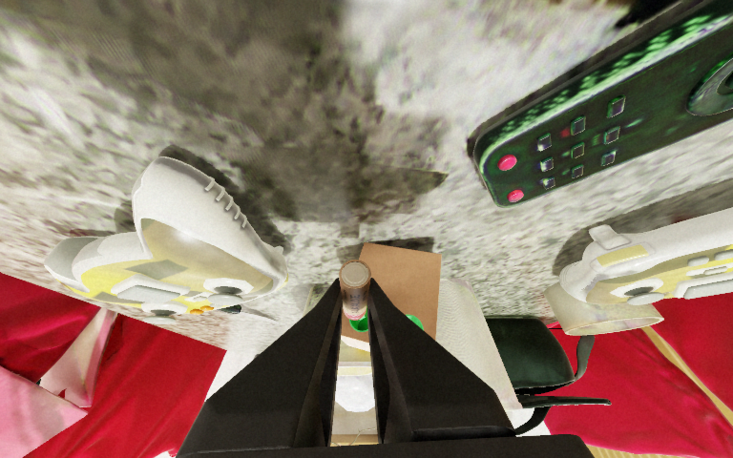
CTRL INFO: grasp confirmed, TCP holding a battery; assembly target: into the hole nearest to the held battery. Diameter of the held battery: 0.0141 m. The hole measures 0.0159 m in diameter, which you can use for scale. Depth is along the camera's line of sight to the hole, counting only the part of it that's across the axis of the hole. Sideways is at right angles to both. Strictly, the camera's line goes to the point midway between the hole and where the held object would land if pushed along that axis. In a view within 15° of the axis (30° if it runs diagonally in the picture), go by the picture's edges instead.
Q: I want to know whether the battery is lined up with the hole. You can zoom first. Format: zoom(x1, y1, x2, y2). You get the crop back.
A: zoom(310, 270, 410, 370)
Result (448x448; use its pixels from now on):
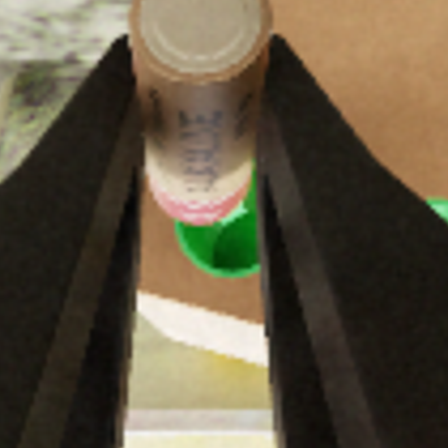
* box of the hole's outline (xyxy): [180, 157, 287, 271]
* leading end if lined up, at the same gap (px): (222, 191)
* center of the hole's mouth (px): (233, 212)
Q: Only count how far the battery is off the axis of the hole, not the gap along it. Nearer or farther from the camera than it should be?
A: farther
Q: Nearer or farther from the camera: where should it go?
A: nearer
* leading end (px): (200, 174)
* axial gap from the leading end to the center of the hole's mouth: 10.5 mm
